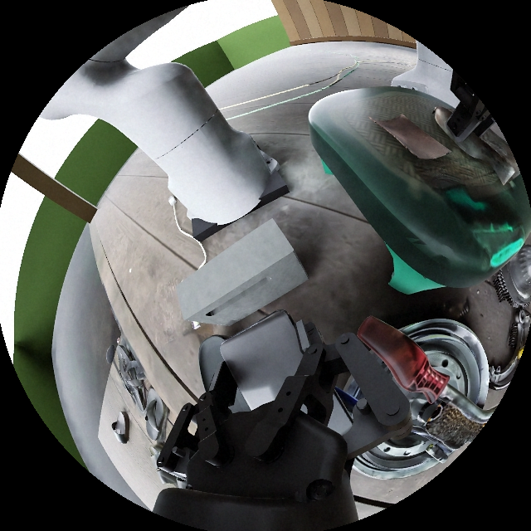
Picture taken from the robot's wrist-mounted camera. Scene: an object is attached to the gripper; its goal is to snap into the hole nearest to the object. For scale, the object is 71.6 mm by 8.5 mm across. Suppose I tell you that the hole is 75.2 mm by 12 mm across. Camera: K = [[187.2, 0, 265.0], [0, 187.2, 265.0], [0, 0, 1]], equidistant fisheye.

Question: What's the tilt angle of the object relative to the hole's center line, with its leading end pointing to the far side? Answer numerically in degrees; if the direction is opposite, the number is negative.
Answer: -3

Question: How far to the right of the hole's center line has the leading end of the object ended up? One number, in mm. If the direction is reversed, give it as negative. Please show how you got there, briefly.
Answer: Leading end at (249, 326), hole at (237, 298)
Gap along the axis ≈ 31.7 mm
Pushed straight in, it lands at (235, 295)
Its miss has a component of 0.2 px left
Scale that way ≈ 1.07 px/mm
Offset = 0.2 / 1.07 = 0.2 mm
Answer: -0.2

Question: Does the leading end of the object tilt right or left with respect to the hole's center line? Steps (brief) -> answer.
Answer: Leading end at (249, 326)
50 mm back along its center line: (277, 378)
If it were straight, that would be at (274, 380)
The difference has a component of 3.3 px right
At about 1.25 px/mm, that's 3.3 / 1.25 = 2.6 mm
Its back end leans asin(2.6 / 50) = 3° that way, so its leading end points left
Answer: left
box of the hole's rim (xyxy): [205, 276, 271, 316]
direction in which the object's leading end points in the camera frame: [-0.47, -0.78, 0.41]
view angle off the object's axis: 80 degrees
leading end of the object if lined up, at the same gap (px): (250, 328)
